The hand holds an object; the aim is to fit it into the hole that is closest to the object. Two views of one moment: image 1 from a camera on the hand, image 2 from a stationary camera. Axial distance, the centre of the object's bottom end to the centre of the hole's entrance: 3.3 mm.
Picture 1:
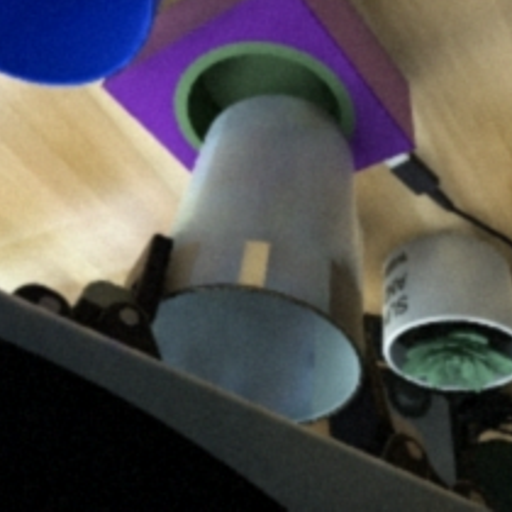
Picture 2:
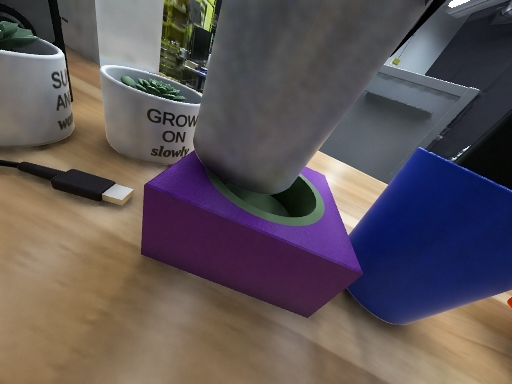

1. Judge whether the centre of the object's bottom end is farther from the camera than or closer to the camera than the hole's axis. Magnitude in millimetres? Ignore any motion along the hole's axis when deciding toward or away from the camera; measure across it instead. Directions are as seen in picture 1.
Farther, 15.4 mm
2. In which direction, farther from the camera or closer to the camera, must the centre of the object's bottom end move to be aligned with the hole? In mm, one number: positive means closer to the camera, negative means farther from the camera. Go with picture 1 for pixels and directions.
15.4
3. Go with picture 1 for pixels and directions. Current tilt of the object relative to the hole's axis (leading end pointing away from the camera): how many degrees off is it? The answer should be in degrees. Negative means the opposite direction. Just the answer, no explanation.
5.2
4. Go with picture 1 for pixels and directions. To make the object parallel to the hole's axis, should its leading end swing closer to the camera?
Yes
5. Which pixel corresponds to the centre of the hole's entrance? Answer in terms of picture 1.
x=263, y=117
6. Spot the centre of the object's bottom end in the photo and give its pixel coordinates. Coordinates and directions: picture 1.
x=279, y=152
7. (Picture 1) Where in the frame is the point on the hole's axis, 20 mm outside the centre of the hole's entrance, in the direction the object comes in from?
x=256, y=150
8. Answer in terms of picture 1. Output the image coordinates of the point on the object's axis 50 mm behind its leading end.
x=265, y=238
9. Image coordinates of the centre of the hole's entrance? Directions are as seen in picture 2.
x=268, y=178
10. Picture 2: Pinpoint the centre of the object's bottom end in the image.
x=245, y=160
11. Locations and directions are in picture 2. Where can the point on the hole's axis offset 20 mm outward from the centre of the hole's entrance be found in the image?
x=282, y=150
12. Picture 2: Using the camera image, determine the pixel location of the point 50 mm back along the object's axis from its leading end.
x=285, y=75
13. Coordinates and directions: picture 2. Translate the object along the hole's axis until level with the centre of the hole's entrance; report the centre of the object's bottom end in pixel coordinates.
x=243, y=164
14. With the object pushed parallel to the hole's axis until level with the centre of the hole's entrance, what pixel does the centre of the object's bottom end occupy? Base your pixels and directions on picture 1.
x=279, y=147
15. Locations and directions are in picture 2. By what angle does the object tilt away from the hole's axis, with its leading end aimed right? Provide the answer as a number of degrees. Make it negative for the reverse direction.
-3.9
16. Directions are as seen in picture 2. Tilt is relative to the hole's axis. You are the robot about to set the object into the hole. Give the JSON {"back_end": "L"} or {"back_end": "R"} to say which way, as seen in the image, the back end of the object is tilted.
{"back_end": "R"}
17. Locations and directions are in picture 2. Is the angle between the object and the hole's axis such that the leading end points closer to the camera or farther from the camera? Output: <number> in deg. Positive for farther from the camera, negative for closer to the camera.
3.4
